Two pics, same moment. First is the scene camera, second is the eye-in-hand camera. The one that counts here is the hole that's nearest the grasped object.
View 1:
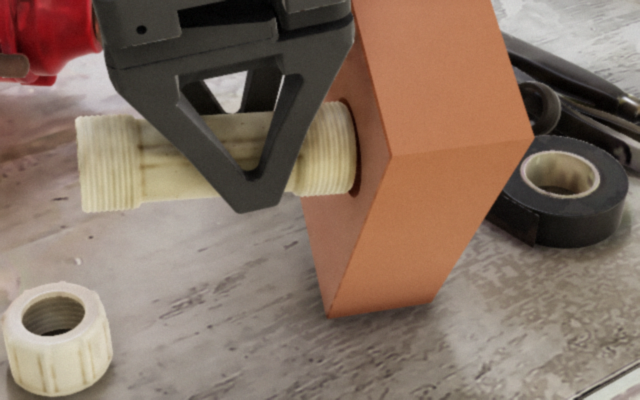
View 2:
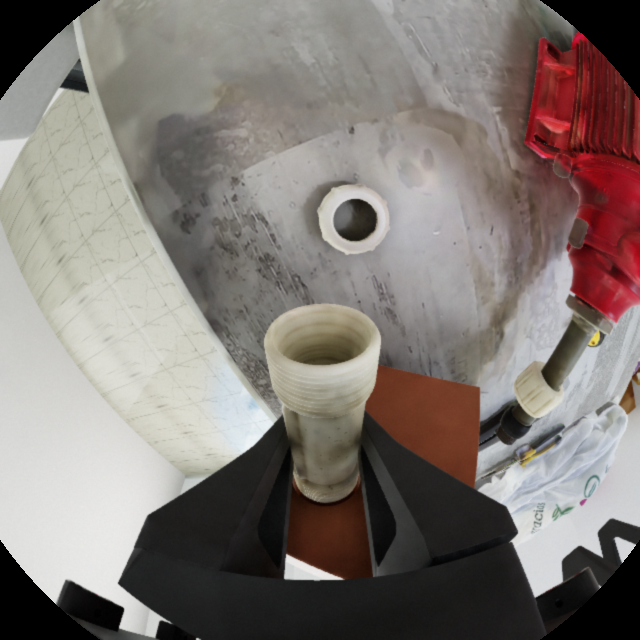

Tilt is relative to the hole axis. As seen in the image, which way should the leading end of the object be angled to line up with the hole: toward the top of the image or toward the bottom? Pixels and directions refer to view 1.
top
